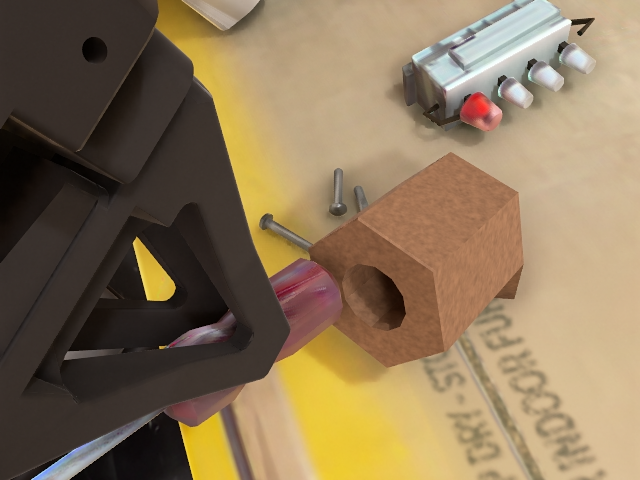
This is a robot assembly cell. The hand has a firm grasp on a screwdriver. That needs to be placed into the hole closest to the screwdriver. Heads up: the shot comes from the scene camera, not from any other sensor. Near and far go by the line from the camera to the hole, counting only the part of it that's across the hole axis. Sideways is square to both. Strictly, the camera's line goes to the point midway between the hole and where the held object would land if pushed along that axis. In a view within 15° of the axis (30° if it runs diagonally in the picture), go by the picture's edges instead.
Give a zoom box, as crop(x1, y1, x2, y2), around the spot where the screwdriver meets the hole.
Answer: crop(190, 110, 450, 370)
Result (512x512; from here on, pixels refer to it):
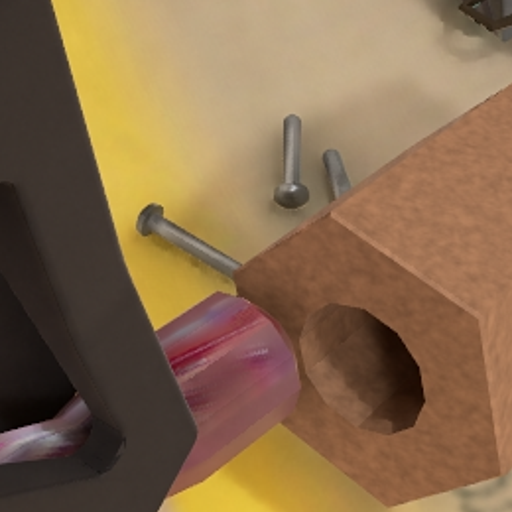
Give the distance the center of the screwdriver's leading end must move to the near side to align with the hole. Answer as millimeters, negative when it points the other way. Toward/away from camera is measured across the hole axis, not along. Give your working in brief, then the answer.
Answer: Leading end at [265, 341], hole at [360, 370]
Gap along the axis ≈ 3.7 mm
Pushed straight in, it lands at [281, 329]
Its miss has a component of 34.6 px to the far side
Scale that way ≈ 4.44 px/mm
Offset = 34.6 / 4.44 = 7.8 mm
So: 7.8
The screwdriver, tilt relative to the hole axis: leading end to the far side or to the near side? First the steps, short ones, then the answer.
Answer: Leading end at [265, 341]
10 mm back along its center line: [217, 376]
If it were straight, that would be at [221, 376]
The difference has a component of 4.1 px to the far side
At about 4.15 px/mm, that's 4.1 / 4.15 = 1.0 mm
Its rear end leans asin(1.0 / 10) = 6° that way, so its leading end points to the near side
So: Near side
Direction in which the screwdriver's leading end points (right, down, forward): [0.69, -0.45, 0.56]
